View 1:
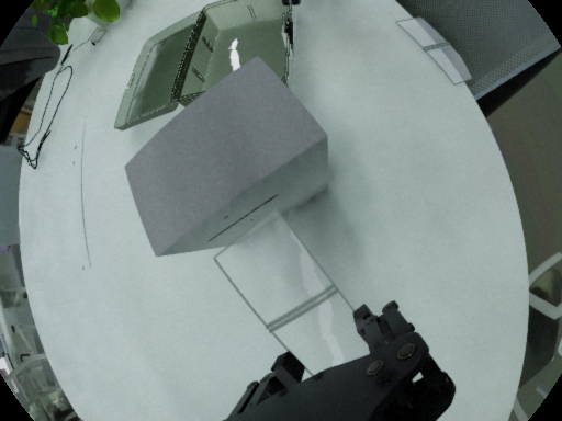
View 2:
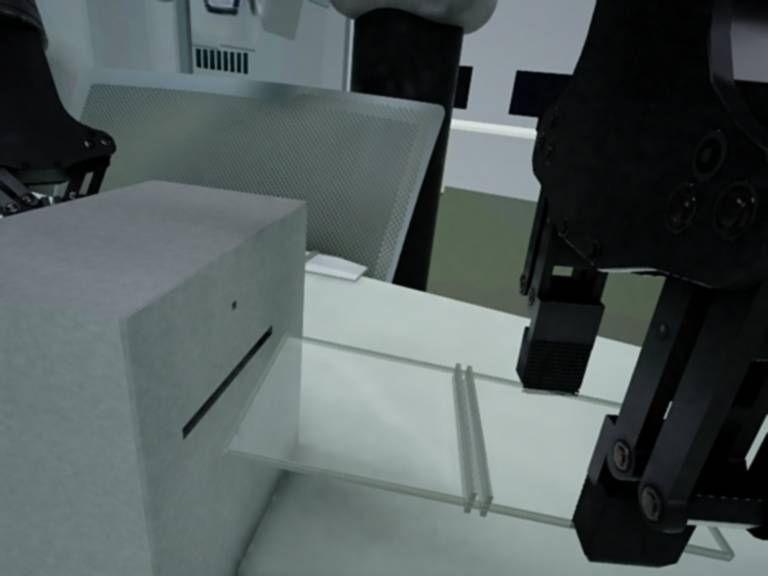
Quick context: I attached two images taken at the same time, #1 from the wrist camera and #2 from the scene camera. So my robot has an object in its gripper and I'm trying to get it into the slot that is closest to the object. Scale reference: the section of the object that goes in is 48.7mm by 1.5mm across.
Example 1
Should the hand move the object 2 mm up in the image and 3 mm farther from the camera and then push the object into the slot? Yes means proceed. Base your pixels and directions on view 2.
No. Swing the object's rear end 7.0° closer to the camera, pivoting on its leading end. Then make that move, and push it straight in.

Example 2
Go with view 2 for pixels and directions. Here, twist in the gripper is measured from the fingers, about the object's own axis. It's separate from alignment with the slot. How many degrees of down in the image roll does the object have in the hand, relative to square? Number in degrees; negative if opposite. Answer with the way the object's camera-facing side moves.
1.1
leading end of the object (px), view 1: (242,234)
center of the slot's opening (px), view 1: (241,219)
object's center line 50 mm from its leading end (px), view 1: (296,304)
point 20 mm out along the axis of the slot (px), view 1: (258,249)
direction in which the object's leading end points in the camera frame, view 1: [-0.60, -0.79, 0.10]
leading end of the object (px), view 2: (258,382)
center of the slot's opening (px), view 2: (236,371)
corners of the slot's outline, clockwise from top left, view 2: (272,324), (272,333), (183,440), (182,428)
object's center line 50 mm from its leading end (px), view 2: (451,423)
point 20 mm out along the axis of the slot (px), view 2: (309,385)
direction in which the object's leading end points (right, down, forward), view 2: [-0.98, -0.21, -0.01]
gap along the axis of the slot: 8 mm
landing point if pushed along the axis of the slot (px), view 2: (229,377)
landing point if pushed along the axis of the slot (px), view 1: (235,222)

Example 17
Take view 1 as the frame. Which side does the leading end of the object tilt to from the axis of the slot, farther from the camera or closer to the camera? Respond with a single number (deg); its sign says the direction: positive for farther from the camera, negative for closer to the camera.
-3.6

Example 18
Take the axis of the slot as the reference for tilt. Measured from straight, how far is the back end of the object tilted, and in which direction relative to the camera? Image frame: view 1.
3.6°, away from the camera
